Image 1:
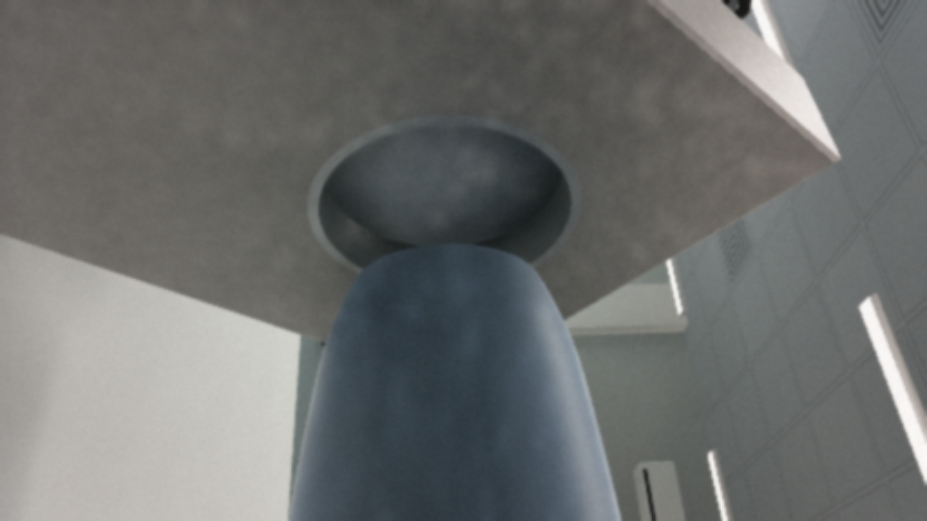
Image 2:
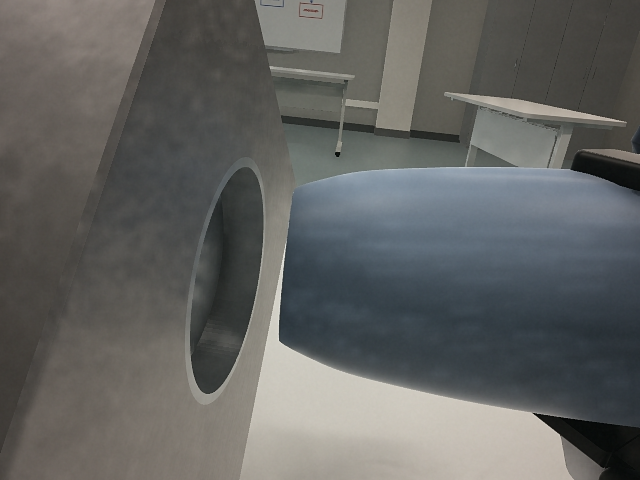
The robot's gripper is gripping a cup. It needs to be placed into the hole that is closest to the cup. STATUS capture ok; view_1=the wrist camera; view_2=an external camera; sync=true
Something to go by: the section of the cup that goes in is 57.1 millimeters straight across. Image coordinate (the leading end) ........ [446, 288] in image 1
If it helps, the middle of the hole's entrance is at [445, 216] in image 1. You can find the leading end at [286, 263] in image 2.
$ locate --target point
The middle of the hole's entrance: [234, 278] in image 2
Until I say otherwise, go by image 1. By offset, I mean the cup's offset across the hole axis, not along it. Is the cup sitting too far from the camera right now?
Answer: Yes
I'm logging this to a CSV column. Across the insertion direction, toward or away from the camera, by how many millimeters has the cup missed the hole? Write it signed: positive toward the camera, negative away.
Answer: -14.2
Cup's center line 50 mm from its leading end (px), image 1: [453, 491]
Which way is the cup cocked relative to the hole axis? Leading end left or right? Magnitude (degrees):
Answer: 0 degrees
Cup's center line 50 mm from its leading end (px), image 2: [448, 279]
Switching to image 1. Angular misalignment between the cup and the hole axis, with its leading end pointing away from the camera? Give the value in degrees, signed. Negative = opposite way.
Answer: -7
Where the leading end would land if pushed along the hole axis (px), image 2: [249, 258]
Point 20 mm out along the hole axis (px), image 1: [448, 283]
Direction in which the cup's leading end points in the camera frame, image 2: [-0.99, -0.10, -0.03]
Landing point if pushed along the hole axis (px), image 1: [445, 251]
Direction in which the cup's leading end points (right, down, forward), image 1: [-0.04, -0.88, 0.48]
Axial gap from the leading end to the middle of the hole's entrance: 11.8 mm
